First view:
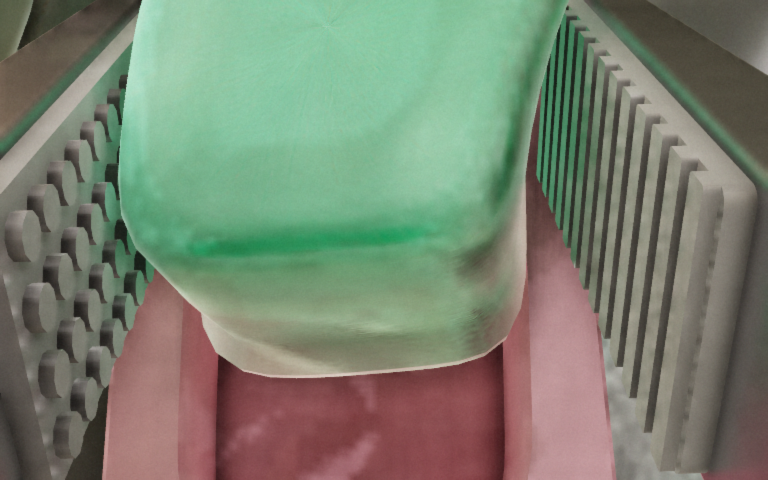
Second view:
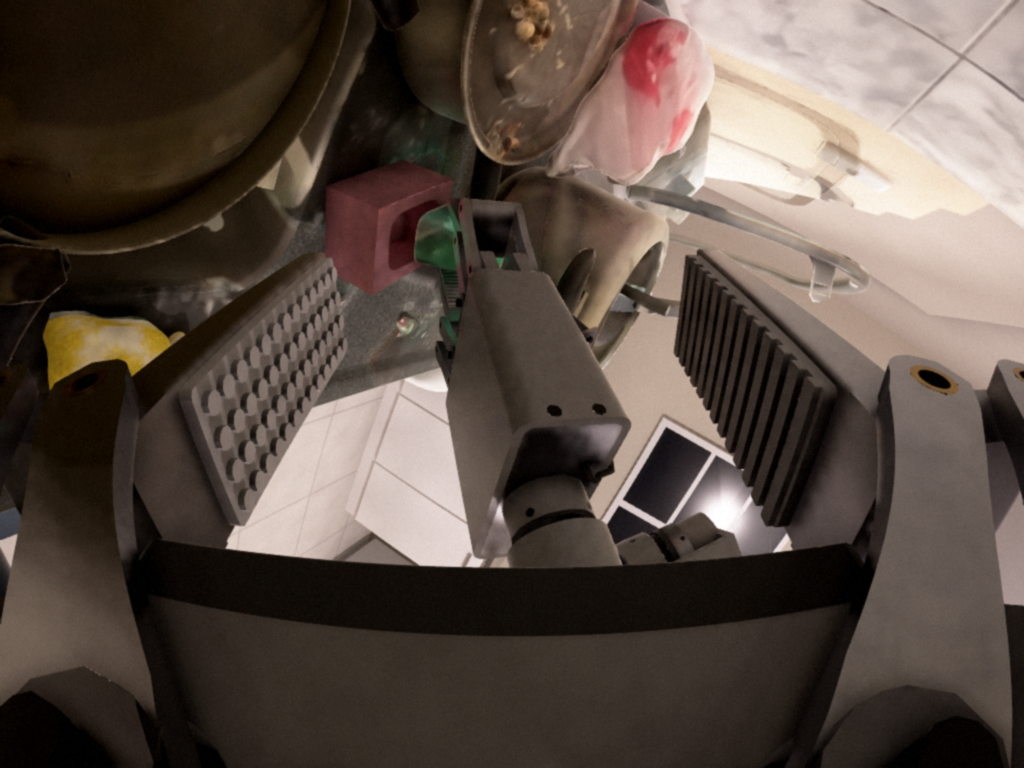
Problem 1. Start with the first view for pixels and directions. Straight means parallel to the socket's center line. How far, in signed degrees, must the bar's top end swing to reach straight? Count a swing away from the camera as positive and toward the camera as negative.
+3°
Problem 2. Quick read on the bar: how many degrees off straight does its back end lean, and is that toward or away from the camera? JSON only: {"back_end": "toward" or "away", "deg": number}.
{"back_end": "toward", "deg": 3}
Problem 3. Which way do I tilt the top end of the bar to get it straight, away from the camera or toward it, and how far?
Away from the camera, 3 degrees
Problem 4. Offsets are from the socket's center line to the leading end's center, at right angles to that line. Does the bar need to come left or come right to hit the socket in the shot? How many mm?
Left, 2 mm
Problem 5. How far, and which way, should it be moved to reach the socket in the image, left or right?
2 mm left
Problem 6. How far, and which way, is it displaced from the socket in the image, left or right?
2 mm right
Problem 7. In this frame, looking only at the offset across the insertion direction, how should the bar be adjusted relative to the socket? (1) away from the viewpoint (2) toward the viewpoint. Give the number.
2
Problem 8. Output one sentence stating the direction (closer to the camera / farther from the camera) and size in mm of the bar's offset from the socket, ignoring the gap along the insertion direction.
The bar is 18 mm farther from the camera.
